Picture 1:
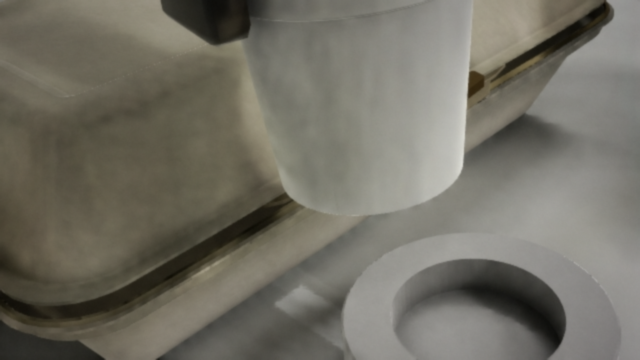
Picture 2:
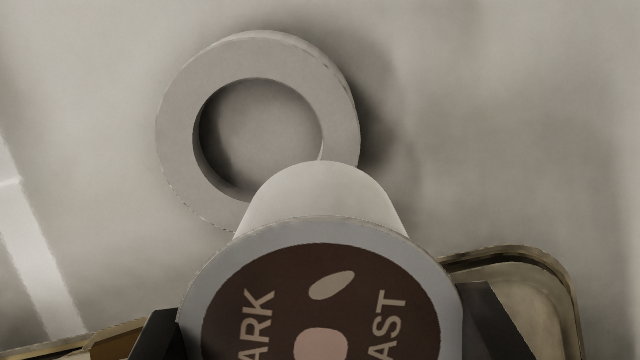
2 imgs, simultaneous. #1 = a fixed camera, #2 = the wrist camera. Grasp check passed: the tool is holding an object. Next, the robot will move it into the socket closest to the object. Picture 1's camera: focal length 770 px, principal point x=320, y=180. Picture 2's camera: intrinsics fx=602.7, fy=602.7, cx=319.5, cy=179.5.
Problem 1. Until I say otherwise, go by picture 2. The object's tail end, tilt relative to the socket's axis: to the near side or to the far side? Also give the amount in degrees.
far side, 5°
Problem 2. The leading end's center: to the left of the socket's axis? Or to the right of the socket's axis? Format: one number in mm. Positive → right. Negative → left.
20.8
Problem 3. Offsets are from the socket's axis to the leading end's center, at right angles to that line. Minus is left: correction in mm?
-20.8 mm
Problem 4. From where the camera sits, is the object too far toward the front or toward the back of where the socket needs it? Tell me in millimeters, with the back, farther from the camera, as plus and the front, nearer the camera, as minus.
+7.0 mm
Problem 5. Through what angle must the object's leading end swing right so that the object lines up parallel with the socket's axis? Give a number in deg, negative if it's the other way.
1
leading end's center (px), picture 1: x=371, y=167
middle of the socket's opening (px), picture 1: x=476, y=313
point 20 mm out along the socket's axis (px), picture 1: x=478, y=244
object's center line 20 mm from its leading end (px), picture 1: x=360, y=75
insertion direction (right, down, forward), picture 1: [0.09, 0.84, 0.54]
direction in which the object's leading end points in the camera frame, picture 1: [0.13, 0.87, 0.47]
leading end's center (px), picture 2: x=320, y=229
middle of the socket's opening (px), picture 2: x=257, y=142
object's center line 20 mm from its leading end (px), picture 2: x=320, y=274
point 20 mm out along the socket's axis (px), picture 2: x=250, y=161
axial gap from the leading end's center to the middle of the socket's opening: 41.7 mm
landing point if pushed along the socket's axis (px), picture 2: x=320, y=175
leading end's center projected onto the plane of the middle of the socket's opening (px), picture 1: x=381, y=320
